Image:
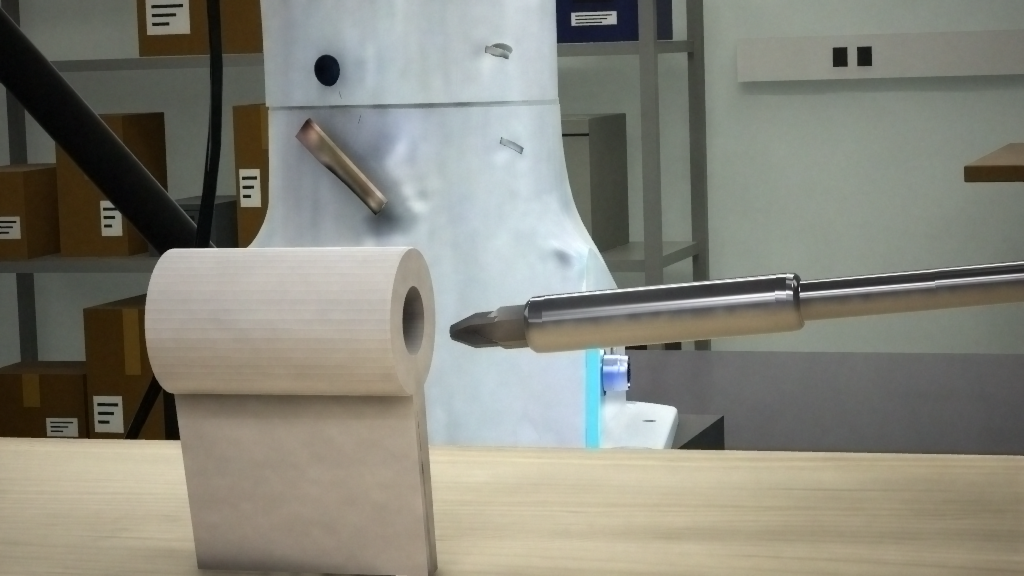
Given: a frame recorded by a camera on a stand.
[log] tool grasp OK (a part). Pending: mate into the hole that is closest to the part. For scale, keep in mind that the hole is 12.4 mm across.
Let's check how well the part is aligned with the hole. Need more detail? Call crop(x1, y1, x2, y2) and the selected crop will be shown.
crop(400, 210, 660, 470)
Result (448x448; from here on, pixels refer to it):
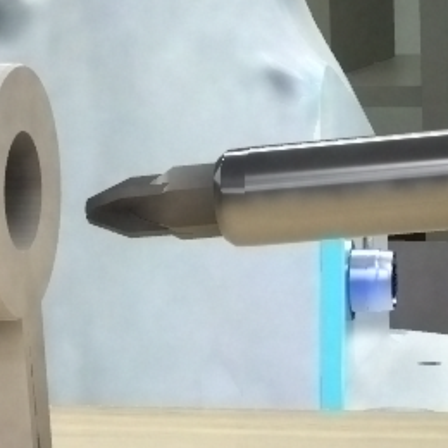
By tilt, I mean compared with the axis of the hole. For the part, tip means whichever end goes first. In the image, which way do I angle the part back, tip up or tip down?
Tip up
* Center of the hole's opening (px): [23, 191]
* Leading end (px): [88, 211]
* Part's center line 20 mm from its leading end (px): [278, 194]
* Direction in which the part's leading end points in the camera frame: [-0.96, 0.09, 0.25]
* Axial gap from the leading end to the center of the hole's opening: 7.0 mm
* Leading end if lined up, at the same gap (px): [88, 191]
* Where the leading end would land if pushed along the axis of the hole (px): [23, 211]
